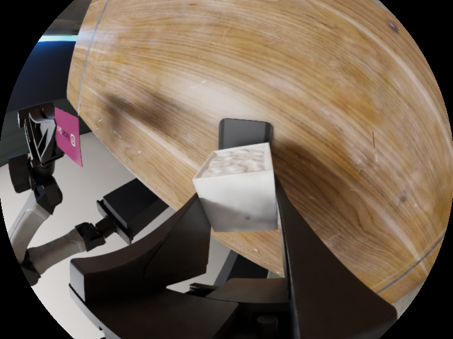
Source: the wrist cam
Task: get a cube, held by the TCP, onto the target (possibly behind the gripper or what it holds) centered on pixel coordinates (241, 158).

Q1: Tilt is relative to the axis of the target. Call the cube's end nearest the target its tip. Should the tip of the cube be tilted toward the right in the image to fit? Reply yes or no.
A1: yes
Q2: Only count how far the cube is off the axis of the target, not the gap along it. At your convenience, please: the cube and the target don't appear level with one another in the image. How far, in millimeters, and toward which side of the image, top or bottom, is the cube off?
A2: Toward the bottom, 2.1 mm
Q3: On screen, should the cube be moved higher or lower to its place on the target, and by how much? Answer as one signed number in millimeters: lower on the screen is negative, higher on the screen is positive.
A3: +2.1 mm
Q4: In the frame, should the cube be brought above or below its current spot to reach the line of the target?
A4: Above
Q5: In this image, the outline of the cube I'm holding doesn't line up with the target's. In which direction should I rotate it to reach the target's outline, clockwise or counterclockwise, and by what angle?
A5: Clockwise, 15°.
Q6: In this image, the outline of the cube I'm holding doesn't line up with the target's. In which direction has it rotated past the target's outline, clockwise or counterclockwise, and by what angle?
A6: Counterclockwise, 15°.
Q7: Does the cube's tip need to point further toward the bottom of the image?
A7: Yes
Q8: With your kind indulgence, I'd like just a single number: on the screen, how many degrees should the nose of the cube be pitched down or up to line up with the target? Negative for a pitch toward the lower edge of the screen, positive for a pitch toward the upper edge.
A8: -6°
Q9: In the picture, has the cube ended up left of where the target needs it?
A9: No
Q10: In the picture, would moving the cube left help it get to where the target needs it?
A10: Yes
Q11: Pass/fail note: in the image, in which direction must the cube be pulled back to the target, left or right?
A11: Left
